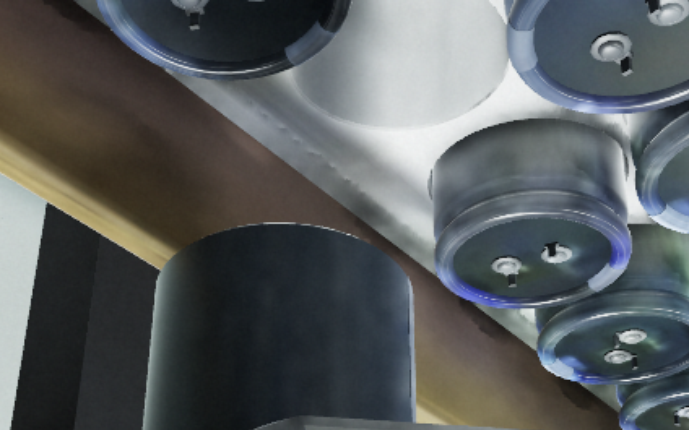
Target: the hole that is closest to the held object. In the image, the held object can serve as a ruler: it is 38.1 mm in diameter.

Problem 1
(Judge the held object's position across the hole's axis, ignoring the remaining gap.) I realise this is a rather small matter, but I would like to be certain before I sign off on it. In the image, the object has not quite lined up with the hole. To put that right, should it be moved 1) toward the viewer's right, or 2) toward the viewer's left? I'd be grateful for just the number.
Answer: 1
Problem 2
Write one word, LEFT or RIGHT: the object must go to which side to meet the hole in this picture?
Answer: RIGHT
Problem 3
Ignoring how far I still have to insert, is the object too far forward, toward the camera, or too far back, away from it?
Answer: It's too far forward.
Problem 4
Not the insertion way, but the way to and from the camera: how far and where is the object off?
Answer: 11.3 mm too close to the camera
